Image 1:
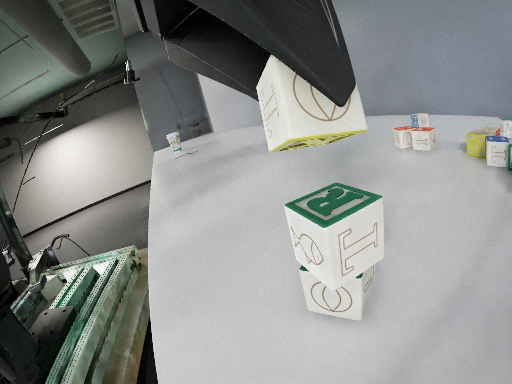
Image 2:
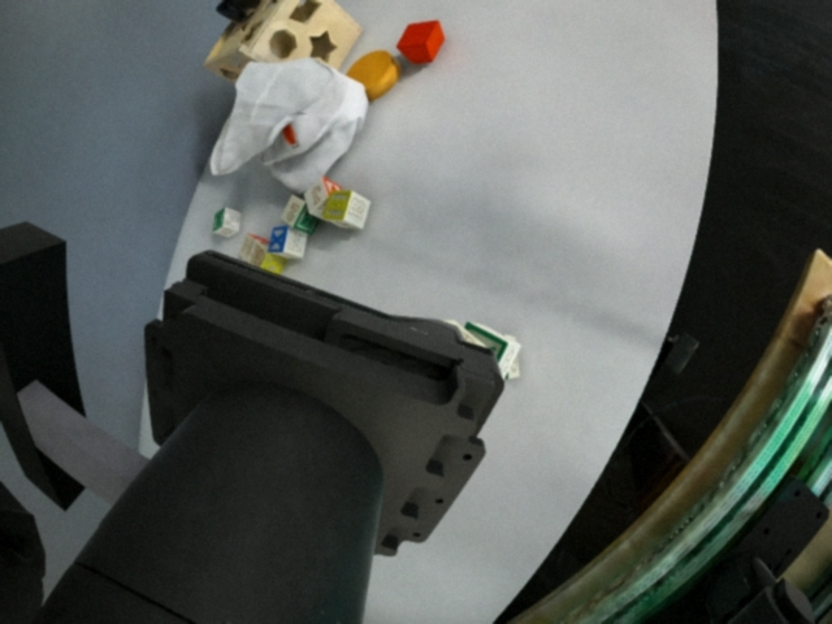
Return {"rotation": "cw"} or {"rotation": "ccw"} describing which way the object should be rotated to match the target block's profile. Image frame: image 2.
{"rotation": "ccw"}

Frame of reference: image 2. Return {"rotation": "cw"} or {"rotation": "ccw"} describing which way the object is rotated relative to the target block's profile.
{"rotation": "cw"}

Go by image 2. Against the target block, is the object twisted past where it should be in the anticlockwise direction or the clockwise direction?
clockwise

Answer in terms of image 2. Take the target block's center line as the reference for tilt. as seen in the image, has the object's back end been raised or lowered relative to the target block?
it's been lowered.

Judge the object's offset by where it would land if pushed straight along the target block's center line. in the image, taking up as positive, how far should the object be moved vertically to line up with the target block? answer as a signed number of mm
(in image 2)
+2.3 mm

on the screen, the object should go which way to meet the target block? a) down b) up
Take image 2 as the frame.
b

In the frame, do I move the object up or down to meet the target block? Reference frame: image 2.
up

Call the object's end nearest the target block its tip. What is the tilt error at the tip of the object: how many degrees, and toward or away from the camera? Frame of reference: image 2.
13.8° toward the camera
